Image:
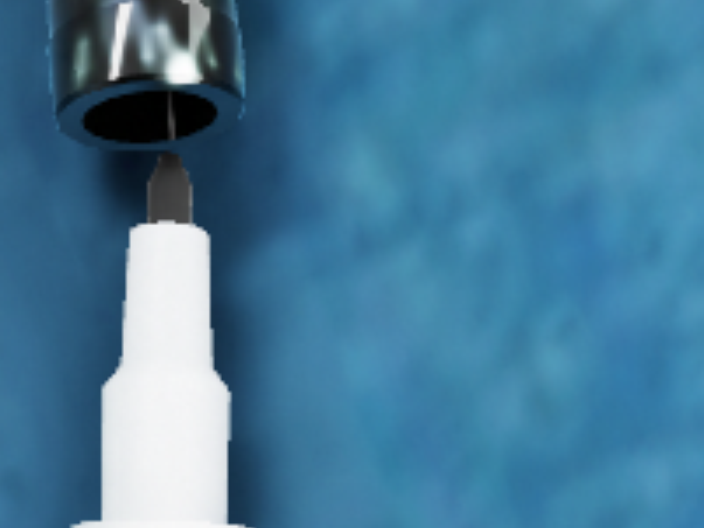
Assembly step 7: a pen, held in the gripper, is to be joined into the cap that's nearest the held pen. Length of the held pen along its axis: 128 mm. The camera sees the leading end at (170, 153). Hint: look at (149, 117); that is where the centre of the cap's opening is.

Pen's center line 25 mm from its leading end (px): (165, 454)
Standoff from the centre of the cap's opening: 2.4 mm
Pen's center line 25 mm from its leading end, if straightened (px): (193, 453)
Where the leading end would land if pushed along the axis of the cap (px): (168, 124)
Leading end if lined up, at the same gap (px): (152, 147)
